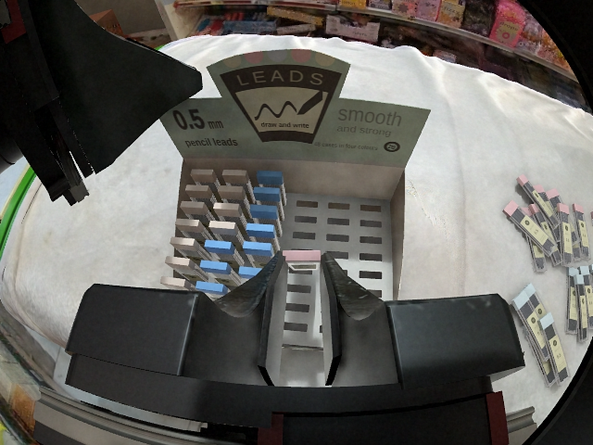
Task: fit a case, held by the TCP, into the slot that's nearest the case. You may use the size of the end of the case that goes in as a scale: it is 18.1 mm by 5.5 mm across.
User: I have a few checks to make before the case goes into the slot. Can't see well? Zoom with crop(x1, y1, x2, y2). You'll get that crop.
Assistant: crop(240, 200, 340, 300)
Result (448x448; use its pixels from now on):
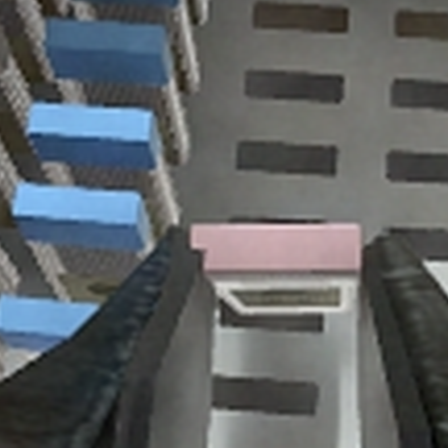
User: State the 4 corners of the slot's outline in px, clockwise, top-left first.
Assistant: [220, 292], [326, 300], [323, 334], [216, 326]
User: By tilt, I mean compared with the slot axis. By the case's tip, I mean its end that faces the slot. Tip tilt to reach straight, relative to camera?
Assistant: 13.3° toward the camera.
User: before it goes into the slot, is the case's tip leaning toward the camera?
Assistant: no
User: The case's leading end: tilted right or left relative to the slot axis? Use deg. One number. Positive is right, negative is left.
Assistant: 1.8
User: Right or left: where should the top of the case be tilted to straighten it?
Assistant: right
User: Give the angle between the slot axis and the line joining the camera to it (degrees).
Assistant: 16.9 degrees
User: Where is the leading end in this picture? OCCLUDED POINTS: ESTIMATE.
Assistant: [295, 296]
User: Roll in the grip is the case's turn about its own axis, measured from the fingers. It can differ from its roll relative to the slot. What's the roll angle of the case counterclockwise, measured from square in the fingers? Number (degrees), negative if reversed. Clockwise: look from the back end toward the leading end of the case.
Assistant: 1.0
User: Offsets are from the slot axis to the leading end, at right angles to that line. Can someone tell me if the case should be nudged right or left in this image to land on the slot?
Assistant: It should be nudged left.
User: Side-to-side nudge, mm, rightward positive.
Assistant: -4.1 mm
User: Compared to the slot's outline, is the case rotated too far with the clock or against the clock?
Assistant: against
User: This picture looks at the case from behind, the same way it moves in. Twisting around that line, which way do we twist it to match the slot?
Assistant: Clockwise.
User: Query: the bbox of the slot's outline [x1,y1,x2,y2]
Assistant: [216, 292, 326, 334]
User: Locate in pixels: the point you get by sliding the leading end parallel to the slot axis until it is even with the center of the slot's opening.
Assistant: [296, 311]
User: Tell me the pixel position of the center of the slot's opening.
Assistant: [271, 313]
